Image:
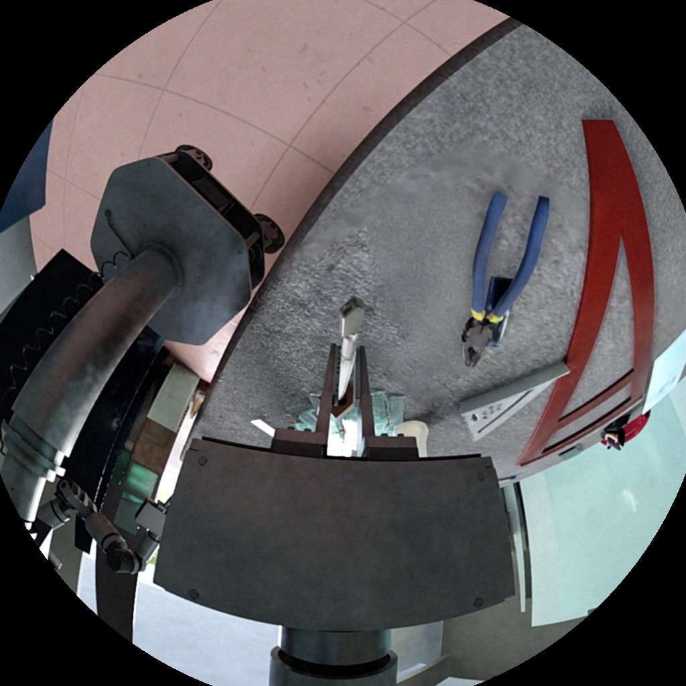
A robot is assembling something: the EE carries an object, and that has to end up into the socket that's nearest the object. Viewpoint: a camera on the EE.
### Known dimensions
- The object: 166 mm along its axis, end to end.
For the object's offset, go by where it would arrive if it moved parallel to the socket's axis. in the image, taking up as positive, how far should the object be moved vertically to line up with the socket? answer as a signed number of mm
-2 mm
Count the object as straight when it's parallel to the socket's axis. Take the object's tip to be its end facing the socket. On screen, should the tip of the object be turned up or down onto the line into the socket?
up
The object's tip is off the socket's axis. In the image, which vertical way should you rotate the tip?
Up
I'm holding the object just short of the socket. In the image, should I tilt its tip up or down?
Up
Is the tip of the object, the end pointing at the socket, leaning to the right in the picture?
No
